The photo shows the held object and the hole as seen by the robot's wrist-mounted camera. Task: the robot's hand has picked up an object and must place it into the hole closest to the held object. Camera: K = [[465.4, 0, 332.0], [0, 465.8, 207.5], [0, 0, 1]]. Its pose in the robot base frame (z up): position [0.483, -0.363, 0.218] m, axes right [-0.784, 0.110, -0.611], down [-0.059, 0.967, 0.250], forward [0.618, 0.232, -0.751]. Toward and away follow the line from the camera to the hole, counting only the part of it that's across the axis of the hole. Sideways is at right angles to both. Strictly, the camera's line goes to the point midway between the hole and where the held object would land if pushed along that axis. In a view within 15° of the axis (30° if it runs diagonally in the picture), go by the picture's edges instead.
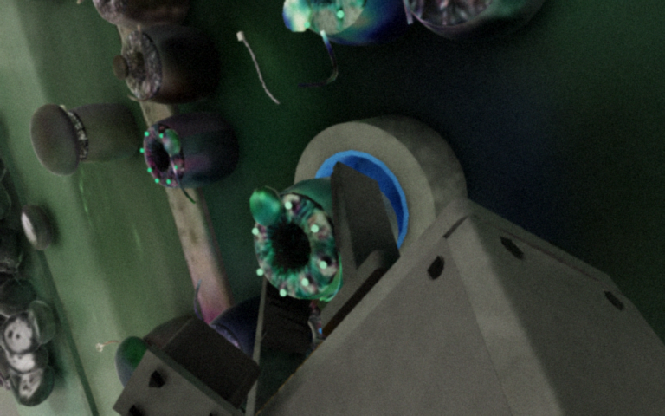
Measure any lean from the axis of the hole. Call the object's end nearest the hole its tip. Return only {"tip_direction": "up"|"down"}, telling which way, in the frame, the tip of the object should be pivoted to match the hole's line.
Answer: {"tip_direction": "up"}
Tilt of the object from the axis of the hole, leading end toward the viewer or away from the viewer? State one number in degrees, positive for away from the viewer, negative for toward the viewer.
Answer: 6
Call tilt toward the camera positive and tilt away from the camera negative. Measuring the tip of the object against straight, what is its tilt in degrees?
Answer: -6°
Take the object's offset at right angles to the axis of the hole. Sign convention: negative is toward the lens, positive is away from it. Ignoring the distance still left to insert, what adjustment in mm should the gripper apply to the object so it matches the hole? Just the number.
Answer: 2
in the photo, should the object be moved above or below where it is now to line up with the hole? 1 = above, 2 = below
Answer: 1
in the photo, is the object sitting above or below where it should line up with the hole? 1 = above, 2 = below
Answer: 2
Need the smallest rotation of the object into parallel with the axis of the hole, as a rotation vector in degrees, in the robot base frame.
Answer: [-7, 4, 0]
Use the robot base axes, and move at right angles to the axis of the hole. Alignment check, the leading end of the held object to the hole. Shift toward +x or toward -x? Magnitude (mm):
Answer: +x, 5 mm
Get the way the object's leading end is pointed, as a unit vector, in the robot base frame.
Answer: [0.06, 0.12, -0.99]
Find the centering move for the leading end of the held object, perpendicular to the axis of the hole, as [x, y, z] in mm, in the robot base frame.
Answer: [4.6, -6.6, 0.0]
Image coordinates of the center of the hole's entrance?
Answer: (356, 208)
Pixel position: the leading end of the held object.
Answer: (354, 227)
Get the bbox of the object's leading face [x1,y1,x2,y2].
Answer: [313, 176, 400, 276]
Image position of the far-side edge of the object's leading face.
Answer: (317, 243)
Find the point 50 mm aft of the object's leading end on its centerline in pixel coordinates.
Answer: (286, 248)
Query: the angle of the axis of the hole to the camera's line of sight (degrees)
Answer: 39 degrees
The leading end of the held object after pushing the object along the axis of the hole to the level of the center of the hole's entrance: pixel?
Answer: (365, 221)
